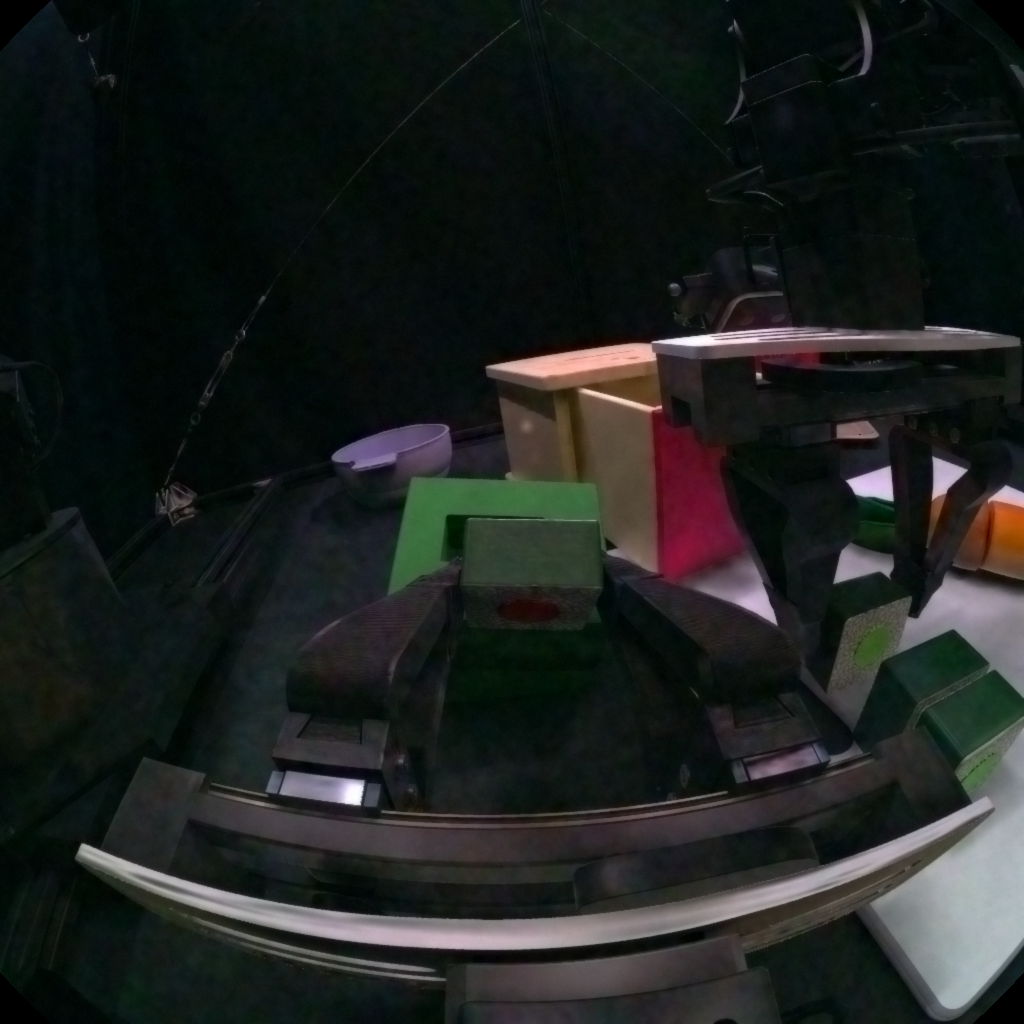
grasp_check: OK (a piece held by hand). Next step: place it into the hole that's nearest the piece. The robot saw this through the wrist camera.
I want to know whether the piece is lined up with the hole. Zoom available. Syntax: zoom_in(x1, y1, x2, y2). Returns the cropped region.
zoom_in(300, 410, 650, 760)
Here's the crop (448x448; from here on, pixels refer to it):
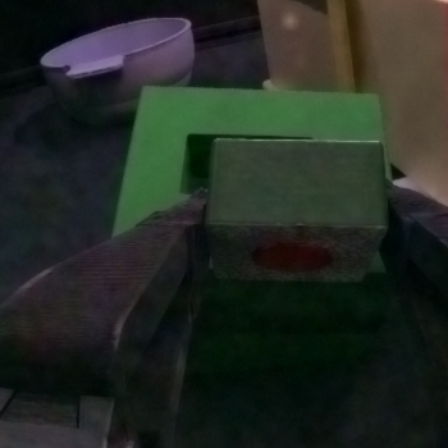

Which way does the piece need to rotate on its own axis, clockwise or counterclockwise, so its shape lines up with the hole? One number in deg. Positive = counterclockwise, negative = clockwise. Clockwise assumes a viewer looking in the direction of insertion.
0

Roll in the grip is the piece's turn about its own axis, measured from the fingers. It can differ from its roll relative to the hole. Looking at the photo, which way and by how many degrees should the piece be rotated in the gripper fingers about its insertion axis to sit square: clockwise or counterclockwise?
counterclockwise, 2°

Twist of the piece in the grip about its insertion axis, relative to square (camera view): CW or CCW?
CW

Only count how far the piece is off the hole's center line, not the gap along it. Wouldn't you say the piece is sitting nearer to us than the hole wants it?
Yes

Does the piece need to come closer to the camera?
No.

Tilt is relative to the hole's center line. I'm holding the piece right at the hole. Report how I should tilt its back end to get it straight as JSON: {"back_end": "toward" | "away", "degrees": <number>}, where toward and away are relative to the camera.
{"back_end": "away", "degrees": 11}

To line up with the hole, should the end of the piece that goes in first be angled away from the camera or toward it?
toward

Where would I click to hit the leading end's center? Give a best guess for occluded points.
[289, 242]

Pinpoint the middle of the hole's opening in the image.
[249, 165]

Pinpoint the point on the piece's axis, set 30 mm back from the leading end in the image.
[293, 194]

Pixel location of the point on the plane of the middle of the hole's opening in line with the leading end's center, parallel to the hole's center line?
[288, 248]

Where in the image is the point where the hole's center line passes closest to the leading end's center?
[250, 158]

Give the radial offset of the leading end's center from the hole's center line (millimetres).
29 mm
